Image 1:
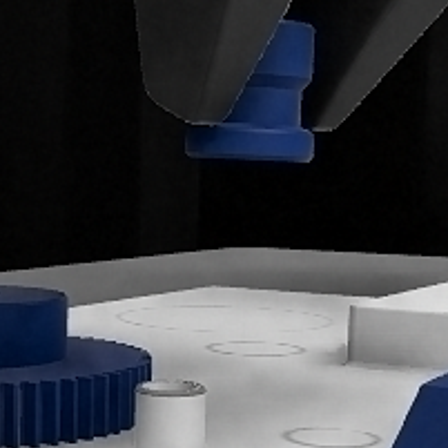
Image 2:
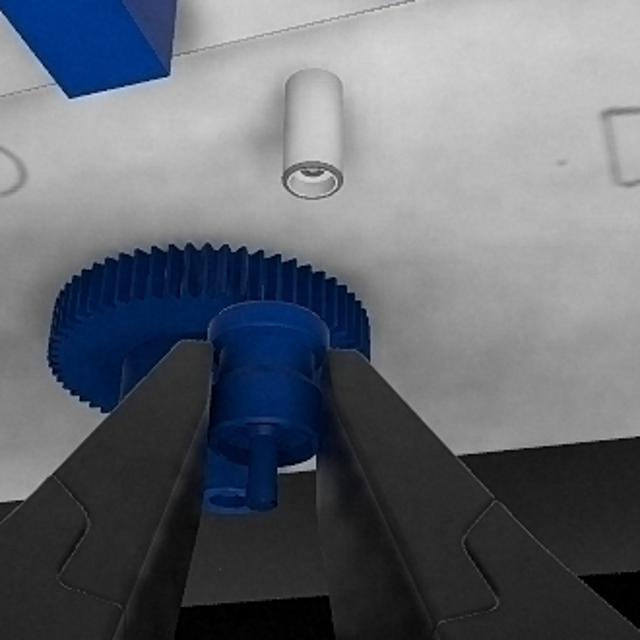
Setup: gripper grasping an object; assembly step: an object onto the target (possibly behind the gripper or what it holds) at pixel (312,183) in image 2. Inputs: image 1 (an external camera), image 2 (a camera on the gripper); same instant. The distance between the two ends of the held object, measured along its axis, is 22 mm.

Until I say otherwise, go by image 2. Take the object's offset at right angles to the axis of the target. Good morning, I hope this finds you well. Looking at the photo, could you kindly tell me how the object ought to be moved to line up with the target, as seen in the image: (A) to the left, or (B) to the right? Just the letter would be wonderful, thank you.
B

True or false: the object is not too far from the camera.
True

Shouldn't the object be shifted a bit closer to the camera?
No
